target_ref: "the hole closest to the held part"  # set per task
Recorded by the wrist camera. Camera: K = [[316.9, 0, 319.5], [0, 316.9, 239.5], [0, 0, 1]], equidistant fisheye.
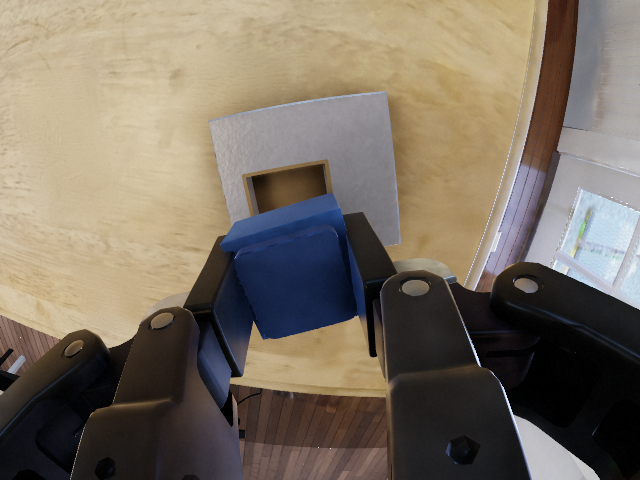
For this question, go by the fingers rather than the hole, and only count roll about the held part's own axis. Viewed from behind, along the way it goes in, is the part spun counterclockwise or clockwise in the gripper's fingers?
counterclockwise

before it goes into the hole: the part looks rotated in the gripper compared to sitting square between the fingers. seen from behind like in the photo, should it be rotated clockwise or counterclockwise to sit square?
clockwise

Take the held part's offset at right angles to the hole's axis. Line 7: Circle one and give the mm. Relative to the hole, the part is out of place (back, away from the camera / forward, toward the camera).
Back, away from the camera, 4.2 mm

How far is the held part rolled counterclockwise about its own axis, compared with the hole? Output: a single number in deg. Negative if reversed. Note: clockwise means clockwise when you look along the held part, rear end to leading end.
7

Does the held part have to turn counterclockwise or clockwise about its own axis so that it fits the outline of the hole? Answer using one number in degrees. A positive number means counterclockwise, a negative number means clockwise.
-7

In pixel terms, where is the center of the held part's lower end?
(297, 253)

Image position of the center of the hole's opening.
(291, 208)

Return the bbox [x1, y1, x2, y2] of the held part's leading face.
[234, 191, 357, 306]

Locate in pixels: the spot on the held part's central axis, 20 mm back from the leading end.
(297, 282)

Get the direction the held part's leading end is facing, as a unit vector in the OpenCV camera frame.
[-0.06, -0.35, 0.94]

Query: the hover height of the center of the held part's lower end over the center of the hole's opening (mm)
38.3 mm

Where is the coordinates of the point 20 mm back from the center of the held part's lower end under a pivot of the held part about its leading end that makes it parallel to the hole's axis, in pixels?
(299, 284)

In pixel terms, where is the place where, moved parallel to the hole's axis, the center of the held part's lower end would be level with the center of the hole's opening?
(296, 217)
